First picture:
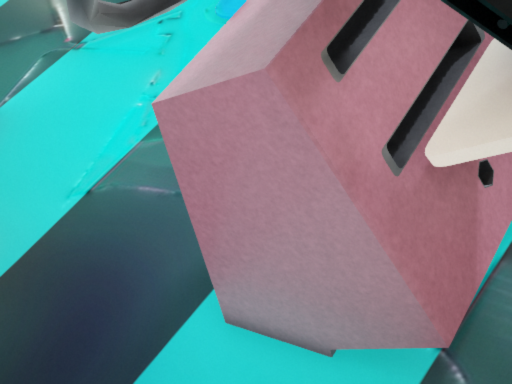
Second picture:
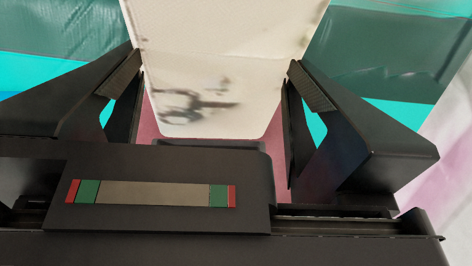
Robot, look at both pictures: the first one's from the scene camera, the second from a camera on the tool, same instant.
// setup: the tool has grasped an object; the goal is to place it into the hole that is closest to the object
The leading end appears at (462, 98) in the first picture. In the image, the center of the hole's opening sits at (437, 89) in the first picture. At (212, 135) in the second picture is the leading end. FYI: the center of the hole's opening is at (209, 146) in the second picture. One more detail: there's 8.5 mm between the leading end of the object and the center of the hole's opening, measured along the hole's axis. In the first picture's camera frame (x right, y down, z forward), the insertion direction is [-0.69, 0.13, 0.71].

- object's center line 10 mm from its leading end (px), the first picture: (487, 90)
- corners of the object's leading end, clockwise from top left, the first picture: (492, 36), (500, 49), (429, 167), (419, 153)
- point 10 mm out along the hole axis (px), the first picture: (462, 83)
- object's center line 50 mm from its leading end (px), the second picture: (216, 94)
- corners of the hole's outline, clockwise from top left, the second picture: (157, 139), (260, 141), (261, 153), (155, 151)
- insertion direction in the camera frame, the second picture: [-0.09, 0.51, 0.86]
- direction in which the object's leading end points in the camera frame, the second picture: [-0.12, 0.45, 0.89]
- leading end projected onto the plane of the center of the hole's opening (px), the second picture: (212, 141)
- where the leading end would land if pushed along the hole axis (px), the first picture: (441, 103)
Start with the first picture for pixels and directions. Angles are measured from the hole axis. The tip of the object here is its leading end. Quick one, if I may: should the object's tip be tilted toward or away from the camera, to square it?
Toward
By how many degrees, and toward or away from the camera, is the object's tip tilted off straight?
3 degrees, away from the camera.
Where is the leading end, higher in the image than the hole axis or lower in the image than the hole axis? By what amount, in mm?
lower, 5 mm
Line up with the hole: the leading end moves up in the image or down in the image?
up
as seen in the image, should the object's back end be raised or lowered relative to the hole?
it should be lowered.
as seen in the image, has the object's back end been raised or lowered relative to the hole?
it's been raised.
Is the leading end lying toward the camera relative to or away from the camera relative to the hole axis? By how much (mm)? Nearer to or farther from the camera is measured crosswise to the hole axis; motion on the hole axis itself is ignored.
0 mm
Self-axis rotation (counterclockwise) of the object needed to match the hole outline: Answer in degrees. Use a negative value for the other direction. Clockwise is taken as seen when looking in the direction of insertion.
-1
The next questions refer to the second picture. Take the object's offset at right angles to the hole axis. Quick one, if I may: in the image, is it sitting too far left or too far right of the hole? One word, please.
right
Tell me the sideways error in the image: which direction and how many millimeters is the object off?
Right, 2 mm
